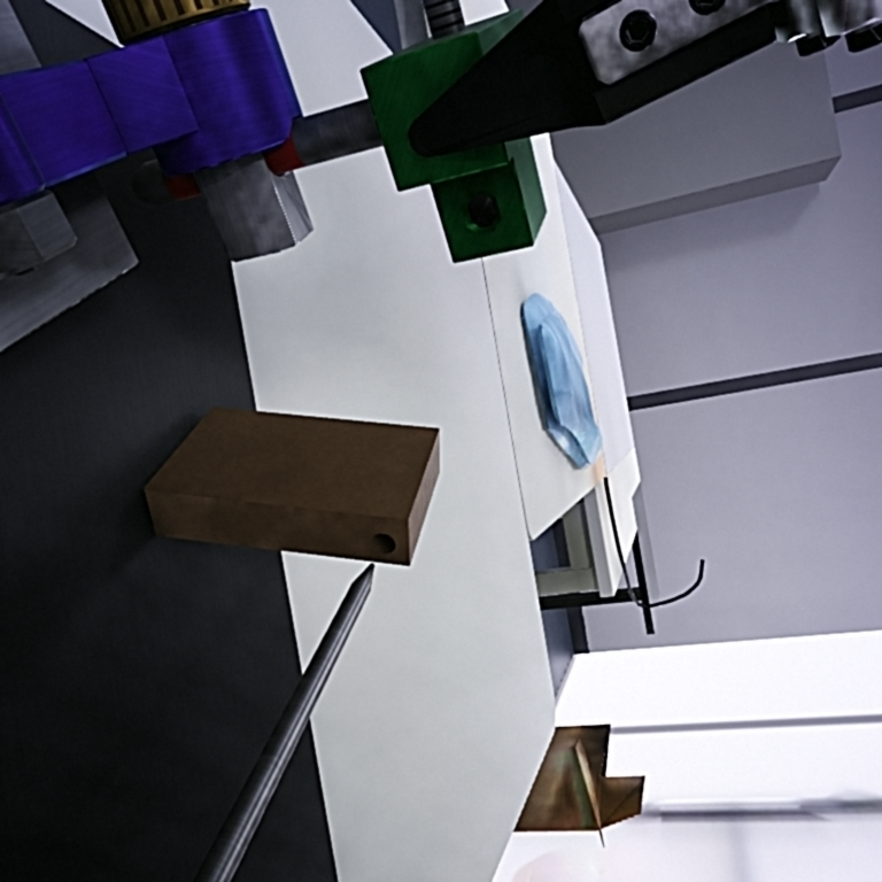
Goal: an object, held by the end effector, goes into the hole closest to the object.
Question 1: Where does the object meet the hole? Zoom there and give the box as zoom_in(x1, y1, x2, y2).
zoom_in(290, 510, 460, 680)
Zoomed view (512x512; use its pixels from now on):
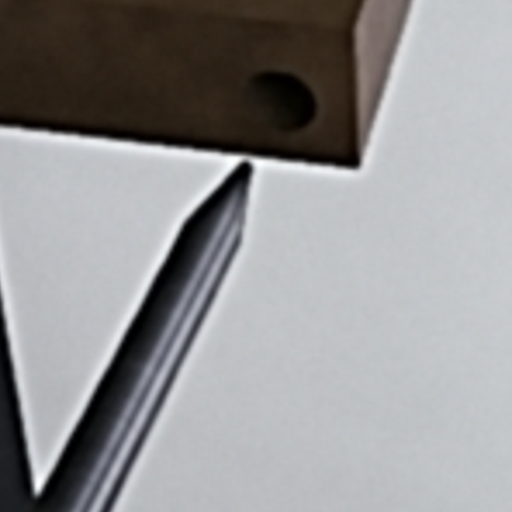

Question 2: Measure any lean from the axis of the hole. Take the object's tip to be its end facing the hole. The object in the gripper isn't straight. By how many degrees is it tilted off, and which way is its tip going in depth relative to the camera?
9°, tip away from the camera

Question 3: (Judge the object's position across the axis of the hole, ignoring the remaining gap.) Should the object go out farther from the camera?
No

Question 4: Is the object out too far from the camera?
Yes

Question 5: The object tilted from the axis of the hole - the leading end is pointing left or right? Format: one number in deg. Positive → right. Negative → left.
4

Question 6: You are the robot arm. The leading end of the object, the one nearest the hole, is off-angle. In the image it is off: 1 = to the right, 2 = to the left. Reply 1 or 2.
1

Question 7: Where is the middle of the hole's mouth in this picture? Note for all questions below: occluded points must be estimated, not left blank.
x=278, y=101

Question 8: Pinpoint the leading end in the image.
x=247, y=164

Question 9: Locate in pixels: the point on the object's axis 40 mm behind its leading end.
x=96, y=462

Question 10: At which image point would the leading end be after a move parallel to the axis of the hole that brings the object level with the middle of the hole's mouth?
x=261, y=126
